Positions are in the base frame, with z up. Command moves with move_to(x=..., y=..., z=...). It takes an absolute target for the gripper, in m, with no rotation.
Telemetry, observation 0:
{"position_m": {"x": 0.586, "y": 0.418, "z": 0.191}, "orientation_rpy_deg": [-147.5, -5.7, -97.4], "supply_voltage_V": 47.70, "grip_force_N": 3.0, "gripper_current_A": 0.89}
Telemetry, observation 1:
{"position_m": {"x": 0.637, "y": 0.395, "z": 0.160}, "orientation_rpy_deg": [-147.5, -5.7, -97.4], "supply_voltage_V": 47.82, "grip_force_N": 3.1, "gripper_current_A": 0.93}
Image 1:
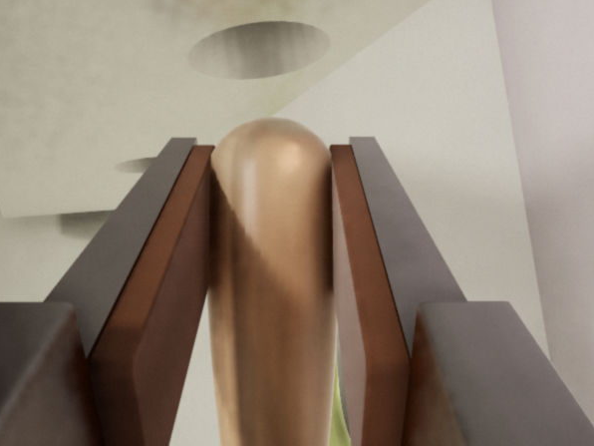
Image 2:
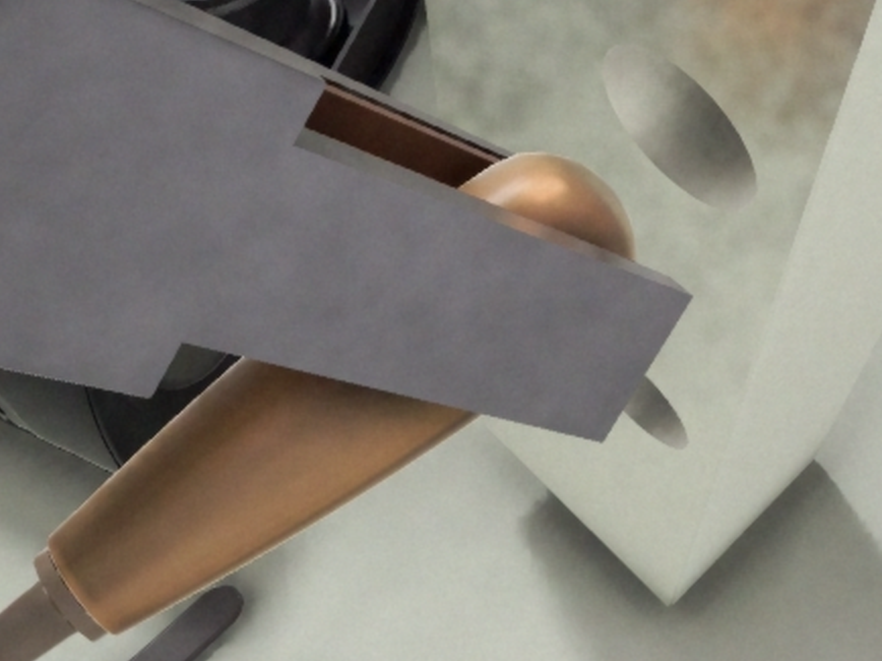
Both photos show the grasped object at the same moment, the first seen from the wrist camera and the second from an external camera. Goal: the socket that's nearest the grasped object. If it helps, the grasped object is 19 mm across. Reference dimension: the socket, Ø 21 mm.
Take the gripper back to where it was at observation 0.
move_to(x=0.586, y=0.418, z=0.191)
